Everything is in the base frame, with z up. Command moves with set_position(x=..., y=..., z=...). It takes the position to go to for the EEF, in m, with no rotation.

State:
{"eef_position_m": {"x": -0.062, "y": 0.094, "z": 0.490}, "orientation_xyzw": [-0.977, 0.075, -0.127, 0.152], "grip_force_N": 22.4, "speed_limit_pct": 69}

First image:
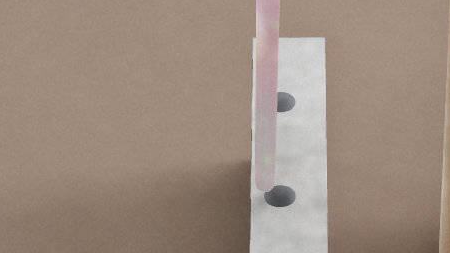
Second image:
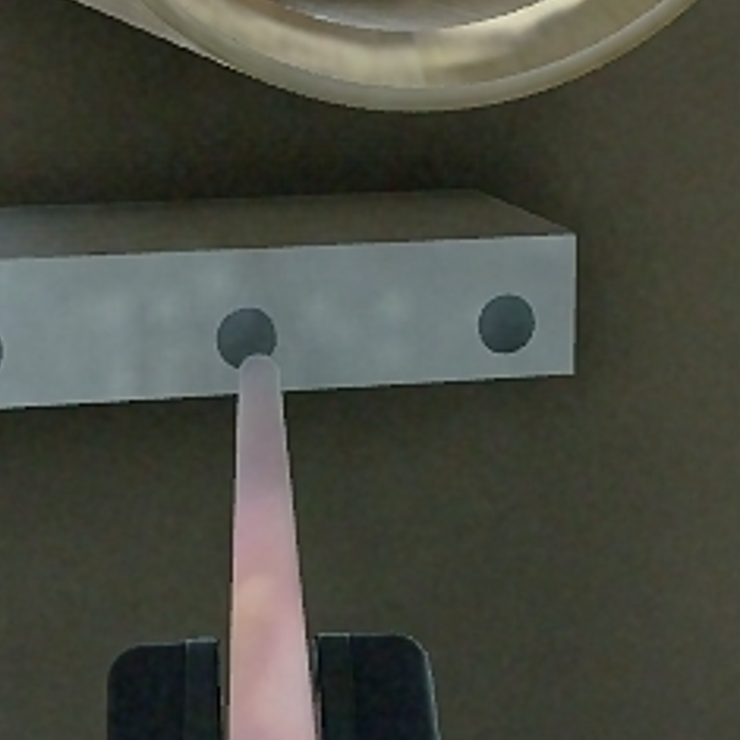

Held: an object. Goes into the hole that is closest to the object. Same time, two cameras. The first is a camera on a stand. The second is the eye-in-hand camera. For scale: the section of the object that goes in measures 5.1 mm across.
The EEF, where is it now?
{"x": -0.062, "y": 0.094, "z": 0.490}
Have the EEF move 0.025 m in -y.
set_position(x=-0.062, y=0.069, z=0.490)
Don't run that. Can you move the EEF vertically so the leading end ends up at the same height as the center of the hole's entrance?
set_position(x=-0.062, y=0.094, z=0.487)
